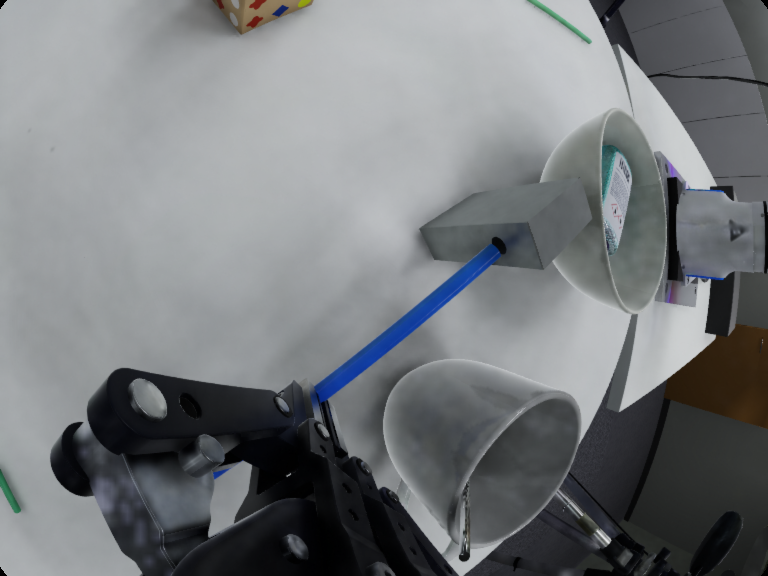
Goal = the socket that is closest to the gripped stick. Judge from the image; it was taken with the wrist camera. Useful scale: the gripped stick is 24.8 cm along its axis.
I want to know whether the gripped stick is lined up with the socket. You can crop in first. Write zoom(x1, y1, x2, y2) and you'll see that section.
zoom(430, 200, 530, 300)
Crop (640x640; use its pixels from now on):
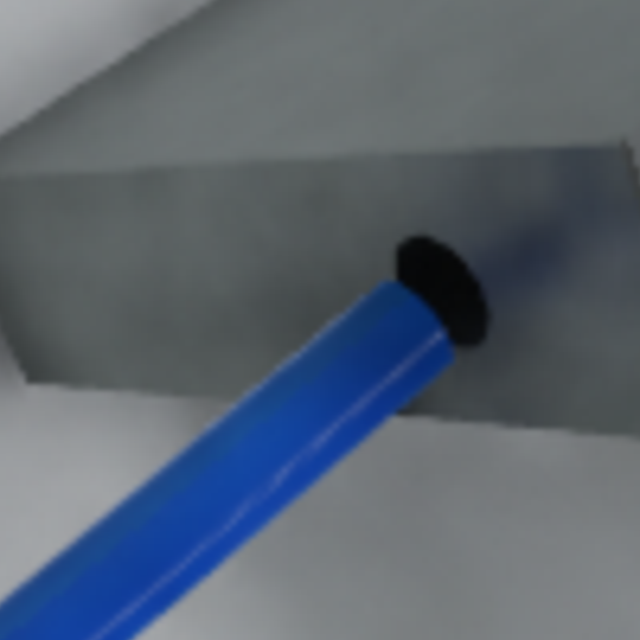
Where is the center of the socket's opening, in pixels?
[441, 292]
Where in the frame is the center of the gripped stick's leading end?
[415, 323]
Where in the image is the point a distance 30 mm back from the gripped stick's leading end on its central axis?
[119, 572]
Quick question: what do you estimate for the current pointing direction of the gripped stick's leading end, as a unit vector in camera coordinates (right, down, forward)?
[0.78, -0.61, 0.13]
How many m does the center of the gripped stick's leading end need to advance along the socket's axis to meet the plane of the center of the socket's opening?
0.0024 m
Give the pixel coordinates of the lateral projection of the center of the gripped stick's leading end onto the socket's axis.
[421, 308]
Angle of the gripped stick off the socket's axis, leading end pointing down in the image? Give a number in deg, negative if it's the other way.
-1.3
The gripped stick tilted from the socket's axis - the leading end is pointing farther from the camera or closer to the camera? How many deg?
Closer, 10.1°
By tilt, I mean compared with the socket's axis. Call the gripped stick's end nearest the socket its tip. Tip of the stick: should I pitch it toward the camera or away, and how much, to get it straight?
Away, 10.1°
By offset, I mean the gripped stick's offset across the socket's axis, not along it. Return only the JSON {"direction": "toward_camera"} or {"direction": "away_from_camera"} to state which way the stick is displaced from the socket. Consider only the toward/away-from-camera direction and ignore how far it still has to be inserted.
{"direction": "away_from_camera"}
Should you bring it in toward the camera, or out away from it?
In toward the camera
